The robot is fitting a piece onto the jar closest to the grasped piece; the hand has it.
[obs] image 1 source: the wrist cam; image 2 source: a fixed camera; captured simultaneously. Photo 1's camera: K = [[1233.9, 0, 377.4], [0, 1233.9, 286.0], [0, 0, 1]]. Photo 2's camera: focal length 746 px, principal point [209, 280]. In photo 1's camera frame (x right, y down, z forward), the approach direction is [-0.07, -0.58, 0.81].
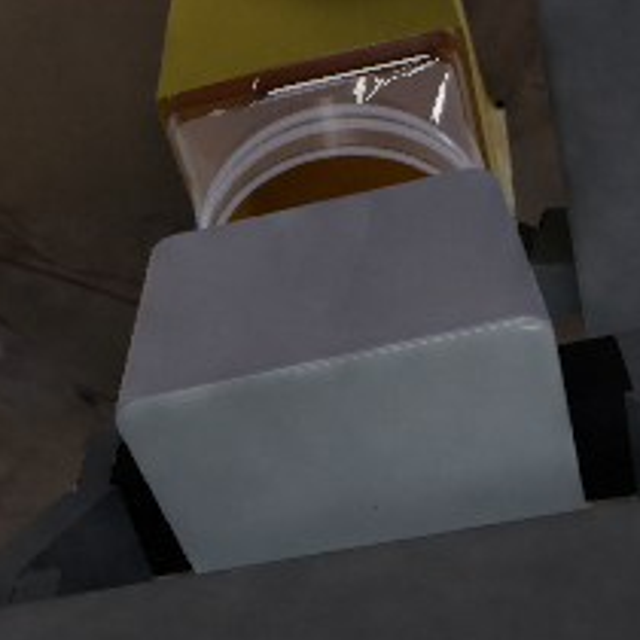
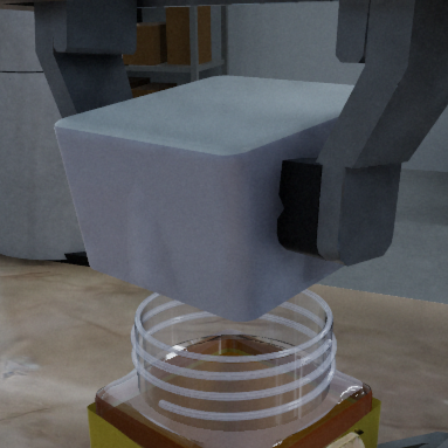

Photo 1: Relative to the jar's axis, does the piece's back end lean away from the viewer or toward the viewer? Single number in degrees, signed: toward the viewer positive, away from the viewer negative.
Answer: -5
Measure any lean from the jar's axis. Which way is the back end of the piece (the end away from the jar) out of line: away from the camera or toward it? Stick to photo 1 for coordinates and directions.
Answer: Away from the camera
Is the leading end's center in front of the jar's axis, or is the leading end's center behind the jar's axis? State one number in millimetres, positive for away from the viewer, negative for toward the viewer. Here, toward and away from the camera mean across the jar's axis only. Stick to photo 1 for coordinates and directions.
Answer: -0.5
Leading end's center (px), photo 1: [359, 330]
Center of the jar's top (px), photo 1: [350, 277]
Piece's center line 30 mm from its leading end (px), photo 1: [372, 479]
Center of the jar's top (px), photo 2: [233, 311]
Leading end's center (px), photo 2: [235, 252]
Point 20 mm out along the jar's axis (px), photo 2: [232, 233]
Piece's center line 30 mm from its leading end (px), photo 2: [225, 126]
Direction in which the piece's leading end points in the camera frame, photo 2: [0.09, 0.90, 0.42]
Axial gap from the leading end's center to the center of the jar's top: 15.2 mm
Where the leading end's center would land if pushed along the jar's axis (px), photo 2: [236, 311]
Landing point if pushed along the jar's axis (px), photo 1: [353, 274]
